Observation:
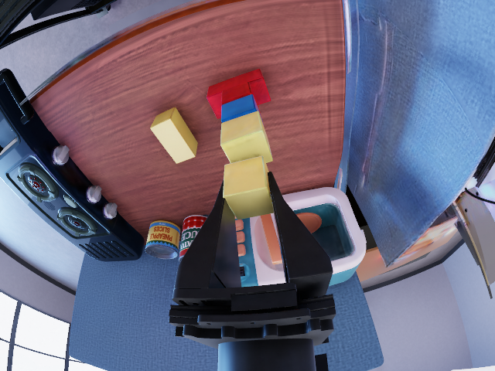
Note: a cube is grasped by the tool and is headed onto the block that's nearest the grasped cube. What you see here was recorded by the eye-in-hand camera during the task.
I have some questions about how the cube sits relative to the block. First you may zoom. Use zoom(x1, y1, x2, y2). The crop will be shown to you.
zoom(180, 90, 290, 200)
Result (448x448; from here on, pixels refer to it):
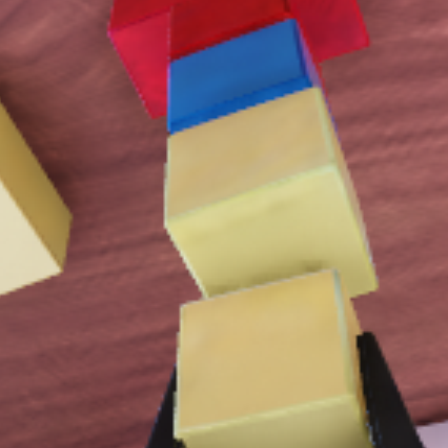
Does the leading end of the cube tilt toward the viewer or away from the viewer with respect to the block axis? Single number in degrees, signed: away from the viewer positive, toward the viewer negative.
-2.3
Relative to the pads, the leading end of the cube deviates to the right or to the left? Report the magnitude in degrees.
Left, 0.1 degrees
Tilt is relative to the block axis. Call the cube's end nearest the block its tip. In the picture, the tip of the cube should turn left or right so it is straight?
left
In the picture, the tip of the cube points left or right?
right
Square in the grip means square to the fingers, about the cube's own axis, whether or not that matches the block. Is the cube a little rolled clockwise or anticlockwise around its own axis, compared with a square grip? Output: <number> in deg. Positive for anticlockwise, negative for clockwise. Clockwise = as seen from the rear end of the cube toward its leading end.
5.6
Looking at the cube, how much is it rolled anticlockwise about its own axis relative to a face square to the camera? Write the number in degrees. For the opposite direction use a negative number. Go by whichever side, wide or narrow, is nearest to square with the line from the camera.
14.1
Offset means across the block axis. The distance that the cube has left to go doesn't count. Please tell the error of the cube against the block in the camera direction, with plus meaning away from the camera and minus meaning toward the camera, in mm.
+16.7 mm
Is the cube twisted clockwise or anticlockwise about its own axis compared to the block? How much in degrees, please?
Clockwise, 2.3 degrees
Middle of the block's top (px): (276,256)
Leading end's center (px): (282,339)
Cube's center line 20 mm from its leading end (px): (286,425)
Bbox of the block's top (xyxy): [159, 163, 382, 337]
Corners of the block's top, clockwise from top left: (159,221), (337,163), (382,290), (223,337)
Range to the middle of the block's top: 15.8 cm
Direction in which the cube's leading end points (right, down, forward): [-0.03, -0.76, 0.65]
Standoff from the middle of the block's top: 3.5 mm
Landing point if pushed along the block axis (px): (280,326)
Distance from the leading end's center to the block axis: 16.7 mm
